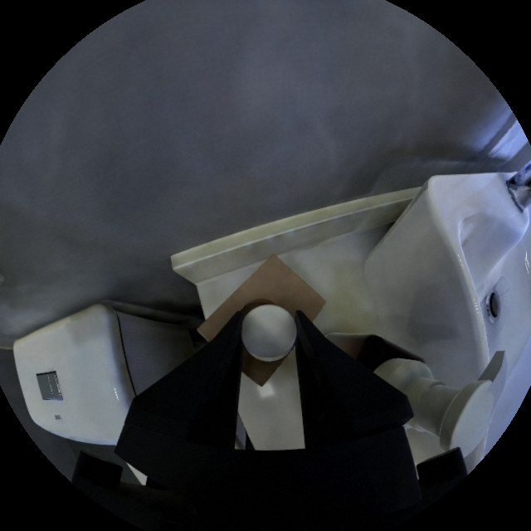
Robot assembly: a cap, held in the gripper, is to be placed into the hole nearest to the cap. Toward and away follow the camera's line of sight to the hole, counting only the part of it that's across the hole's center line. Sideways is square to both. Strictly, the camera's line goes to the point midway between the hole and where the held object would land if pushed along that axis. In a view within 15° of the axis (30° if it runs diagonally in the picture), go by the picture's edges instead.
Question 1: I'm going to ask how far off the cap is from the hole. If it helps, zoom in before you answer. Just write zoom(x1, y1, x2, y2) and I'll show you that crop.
zoom(190, 270, 320, 400)
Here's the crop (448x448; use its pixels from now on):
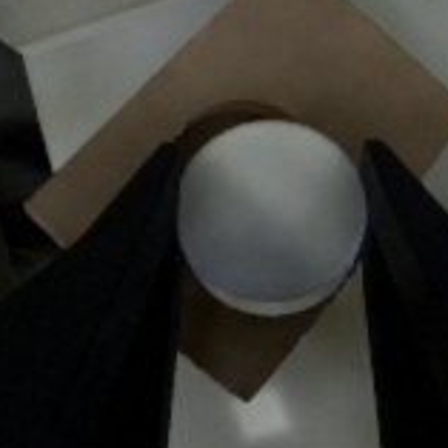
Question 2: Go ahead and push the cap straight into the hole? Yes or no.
No. Swing the cap's back end 15.2° toward the bottom of the picture and 9.5° away from the viewer, pivoting on its leading end. Shift the cap 10.1 mm toward the top of the picture and 5.5 mm away from the viewer. Then push it straight in.
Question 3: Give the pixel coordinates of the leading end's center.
(271, 229)
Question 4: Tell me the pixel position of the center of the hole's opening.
(248, 181)
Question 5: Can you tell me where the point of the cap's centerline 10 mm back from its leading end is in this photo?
(270, 214)
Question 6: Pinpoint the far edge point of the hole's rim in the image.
(318, 145)
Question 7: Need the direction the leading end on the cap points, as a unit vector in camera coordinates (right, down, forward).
[0.02, 0.57, 0.82]
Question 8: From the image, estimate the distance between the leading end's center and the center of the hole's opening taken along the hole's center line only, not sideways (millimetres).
17.5
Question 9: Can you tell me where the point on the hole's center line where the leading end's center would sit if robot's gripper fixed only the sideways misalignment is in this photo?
(271, 165)
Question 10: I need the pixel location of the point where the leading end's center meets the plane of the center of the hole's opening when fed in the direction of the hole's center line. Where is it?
(247, 237)
